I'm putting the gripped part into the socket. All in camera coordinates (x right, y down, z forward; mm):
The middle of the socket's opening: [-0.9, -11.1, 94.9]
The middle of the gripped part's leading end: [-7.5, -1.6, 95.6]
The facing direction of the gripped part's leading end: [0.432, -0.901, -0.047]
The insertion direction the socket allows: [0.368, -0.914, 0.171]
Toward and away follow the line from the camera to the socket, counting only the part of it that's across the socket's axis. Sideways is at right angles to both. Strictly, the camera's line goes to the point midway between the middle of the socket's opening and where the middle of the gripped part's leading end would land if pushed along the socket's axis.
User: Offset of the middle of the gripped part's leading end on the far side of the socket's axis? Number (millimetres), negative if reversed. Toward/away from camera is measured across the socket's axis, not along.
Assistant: 2.8
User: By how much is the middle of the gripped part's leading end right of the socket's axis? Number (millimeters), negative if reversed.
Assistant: -2.4
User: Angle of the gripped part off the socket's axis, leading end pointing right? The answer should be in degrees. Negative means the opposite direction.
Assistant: 3
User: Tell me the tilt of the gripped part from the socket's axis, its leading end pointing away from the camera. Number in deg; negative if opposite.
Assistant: -13
